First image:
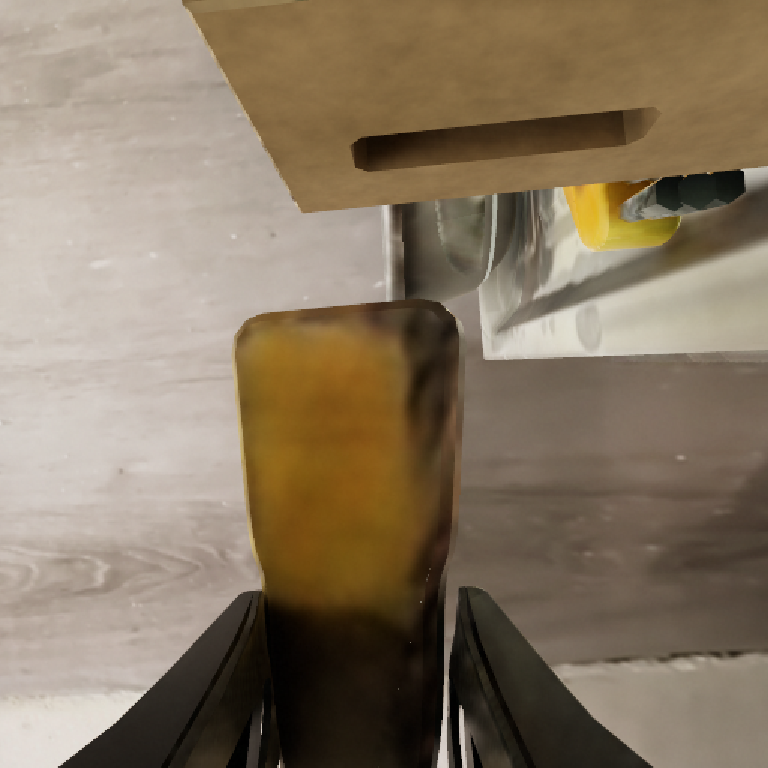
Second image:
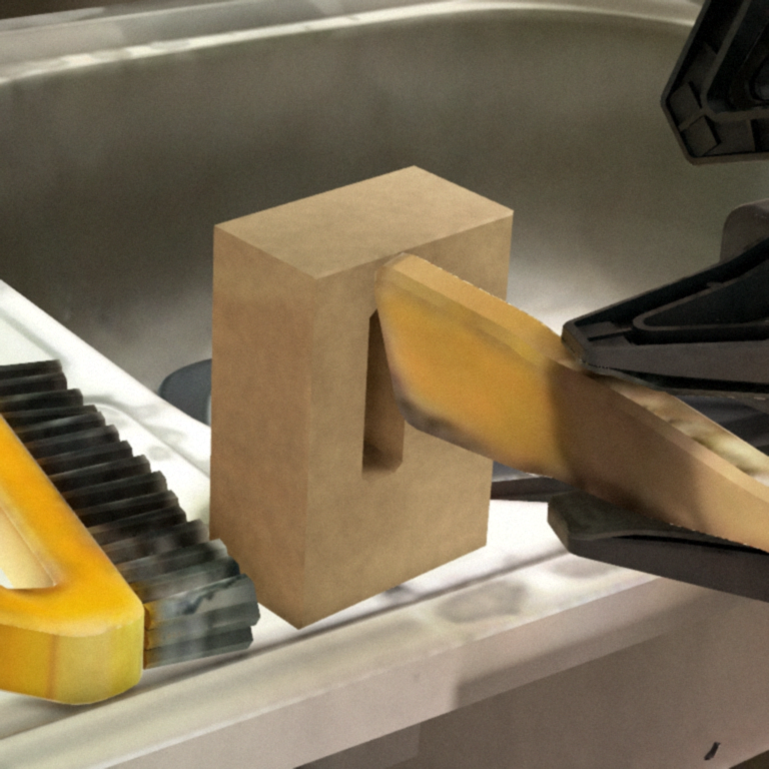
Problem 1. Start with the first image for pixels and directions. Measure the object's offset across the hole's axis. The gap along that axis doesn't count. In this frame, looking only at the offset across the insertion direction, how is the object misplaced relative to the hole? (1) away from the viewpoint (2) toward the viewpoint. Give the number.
1
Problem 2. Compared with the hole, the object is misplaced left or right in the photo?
Left
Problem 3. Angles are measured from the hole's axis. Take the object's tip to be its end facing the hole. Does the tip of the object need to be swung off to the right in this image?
No.
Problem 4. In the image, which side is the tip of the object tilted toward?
Right
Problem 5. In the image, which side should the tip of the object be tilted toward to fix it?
Left
